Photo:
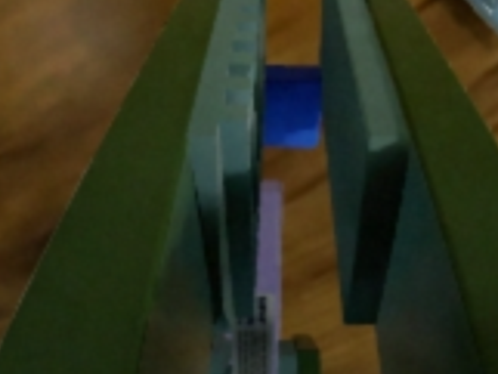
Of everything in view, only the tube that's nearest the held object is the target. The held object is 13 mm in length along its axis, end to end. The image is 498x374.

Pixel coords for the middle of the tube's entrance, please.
(251, 186)

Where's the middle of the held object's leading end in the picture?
(289, 141)

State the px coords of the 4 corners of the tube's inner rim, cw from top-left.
(224, 180), (278, 181), (279, 191), (222, 190)

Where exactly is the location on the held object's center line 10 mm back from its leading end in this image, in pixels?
(289, 87)

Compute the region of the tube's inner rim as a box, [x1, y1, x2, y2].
[222, 180, 279, 191]

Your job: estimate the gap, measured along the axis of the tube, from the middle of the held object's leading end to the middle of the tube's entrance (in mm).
10

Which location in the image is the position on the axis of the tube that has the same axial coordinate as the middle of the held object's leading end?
(251, 130)

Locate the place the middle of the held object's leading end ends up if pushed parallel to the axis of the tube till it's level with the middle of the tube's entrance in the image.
(287, 198)

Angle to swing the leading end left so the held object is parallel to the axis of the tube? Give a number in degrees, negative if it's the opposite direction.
+1

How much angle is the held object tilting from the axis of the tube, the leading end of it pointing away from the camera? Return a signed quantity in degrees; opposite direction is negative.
+15

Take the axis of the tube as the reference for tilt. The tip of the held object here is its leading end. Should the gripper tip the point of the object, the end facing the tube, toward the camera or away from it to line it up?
Toward the camera

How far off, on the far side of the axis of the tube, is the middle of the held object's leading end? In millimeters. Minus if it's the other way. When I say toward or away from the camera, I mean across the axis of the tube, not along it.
-4

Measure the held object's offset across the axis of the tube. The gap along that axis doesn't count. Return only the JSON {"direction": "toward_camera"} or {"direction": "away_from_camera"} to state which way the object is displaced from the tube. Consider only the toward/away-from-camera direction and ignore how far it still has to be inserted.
{"direction": "toward_camera"}

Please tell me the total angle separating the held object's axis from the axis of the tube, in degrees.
15
